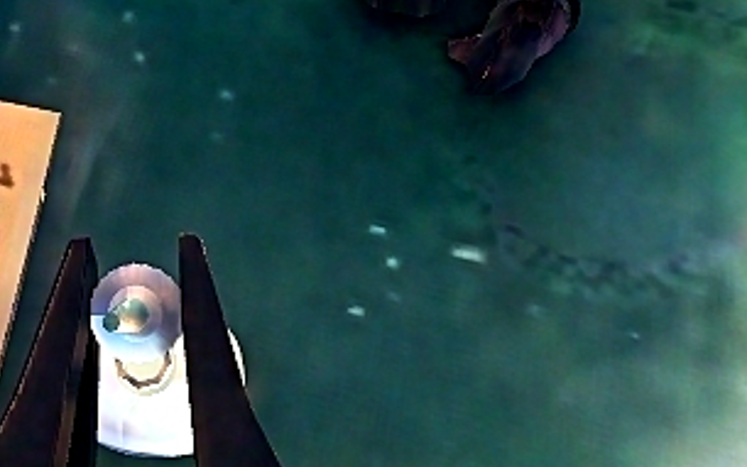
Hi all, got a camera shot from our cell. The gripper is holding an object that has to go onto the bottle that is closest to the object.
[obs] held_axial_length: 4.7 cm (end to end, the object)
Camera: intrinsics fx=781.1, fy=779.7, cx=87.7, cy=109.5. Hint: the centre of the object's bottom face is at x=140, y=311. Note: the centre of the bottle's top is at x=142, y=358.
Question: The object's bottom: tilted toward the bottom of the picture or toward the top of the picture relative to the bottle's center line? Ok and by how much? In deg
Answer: 10.9 deg up
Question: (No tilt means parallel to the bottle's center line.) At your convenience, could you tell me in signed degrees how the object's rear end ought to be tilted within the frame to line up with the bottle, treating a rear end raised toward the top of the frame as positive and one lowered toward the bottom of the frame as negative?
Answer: +10.9°
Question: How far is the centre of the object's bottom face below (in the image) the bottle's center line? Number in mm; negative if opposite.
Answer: -5
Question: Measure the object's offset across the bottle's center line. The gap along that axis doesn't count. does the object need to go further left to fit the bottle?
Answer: yes
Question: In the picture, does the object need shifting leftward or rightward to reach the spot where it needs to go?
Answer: It needs shifting leftward.
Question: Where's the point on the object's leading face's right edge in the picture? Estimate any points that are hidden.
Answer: x=186, y=310
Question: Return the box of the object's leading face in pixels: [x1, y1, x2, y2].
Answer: [95, 265, 186, 358]
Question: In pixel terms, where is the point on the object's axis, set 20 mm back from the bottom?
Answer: x=130, y=314
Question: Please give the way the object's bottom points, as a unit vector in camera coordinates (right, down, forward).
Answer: [0.14, 0.22, 0.96]
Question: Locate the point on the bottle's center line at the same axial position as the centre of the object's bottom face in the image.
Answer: x=128, y=337
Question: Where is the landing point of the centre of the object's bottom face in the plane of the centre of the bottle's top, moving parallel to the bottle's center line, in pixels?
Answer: x=152, y=336
